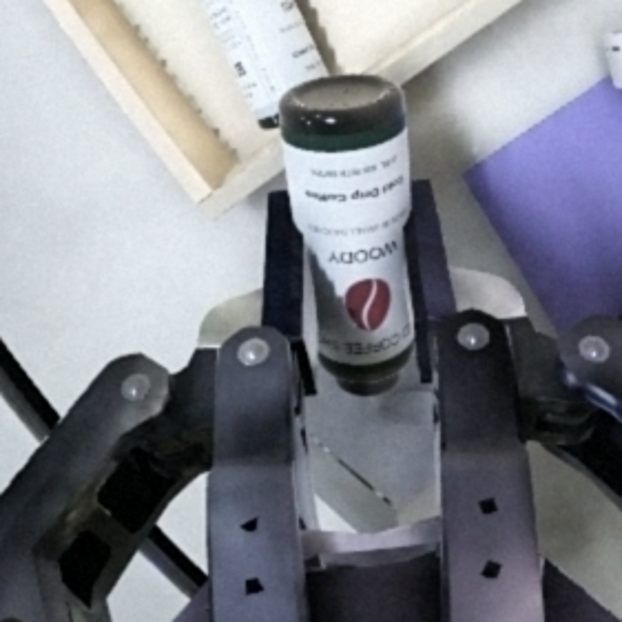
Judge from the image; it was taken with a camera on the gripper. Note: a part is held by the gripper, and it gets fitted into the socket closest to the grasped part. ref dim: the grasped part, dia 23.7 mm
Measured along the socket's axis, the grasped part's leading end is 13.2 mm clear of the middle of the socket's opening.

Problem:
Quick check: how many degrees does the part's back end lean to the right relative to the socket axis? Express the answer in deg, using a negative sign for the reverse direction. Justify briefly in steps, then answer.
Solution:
Leading end at (367, 372)
50 mm back along its center line: (349, 187)
If it were straight, that would be at (346, 195)
The difference has a component of 3.4 px to the right
At about 5.15 px/mm, that's 3.4 / 5.15 = 0.7 mm
Its back end leans asin(0.7 / 50) = 1° that way, so its leading end points to the left
Answer: 1
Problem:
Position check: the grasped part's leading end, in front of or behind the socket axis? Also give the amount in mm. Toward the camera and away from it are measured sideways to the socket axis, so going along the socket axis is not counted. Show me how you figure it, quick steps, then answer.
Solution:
Leading end at (367, 372), socket at (414, 384)
Gap along the axis ≈ 13.2 mm
Pushed straight in, it lands at (372, 406)
Its miss has a component of 18.4 px toward the viewer
Scale that way ≈ 2.93 px/mm
Offset = 18.4 / 2.93 = 6.3 mm
Answer: 6.3 mm in front
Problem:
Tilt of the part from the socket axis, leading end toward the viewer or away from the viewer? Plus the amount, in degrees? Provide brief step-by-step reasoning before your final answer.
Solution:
If it were straight, the part would be seen about 43° from end-on
It's seen about 46° from end-on
Its back end leans 46 - 43 = 3° away from the viewer, so its leading end points toward the viewer
Answer: 3 deg toward
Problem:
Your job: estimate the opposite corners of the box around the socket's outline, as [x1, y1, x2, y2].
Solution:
[366, 350, 462, 421]
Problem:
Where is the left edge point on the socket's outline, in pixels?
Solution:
(366, 388)
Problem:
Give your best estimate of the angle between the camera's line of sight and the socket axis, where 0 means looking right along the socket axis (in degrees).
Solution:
41
